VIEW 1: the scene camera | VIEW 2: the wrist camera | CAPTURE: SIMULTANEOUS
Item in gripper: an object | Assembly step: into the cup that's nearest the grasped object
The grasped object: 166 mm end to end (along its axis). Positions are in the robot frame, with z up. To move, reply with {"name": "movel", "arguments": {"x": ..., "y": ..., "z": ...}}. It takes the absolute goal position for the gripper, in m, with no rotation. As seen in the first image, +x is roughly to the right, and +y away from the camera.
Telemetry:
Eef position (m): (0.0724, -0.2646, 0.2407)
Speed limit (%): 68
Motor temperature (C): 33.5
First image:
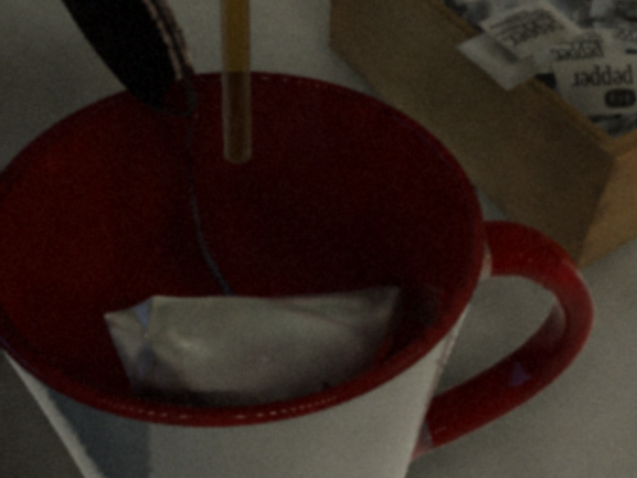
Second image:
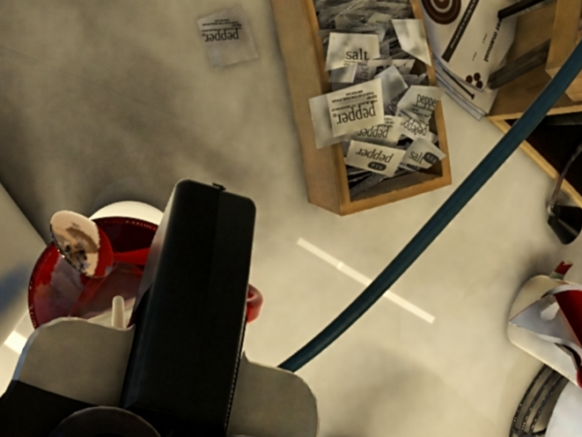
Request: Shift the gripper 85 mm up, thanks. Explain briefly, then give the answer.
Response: Now at (0.0724, -0.2646, 0.2407)
Move by (0.0000, 0.0000, 0.0850)
x: 0.0724 + 0.0000 = 0.0724
y: -0.2646 + 0.0000 = -0.2646
z: 0.2407 + 0.0850 = 0.3257
Final answer: {"name": "movel", "arguments": {"x": 0.0724, "y": -0.2646, "z": 0.3257}}

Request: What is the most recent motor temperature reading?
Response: 33.5 C

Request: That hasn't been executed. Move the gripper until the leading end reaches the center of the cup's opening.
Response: {"name": "movel", "arguments": {"x": 0.0744, "y": -0.2706, "z": 0.2337}}
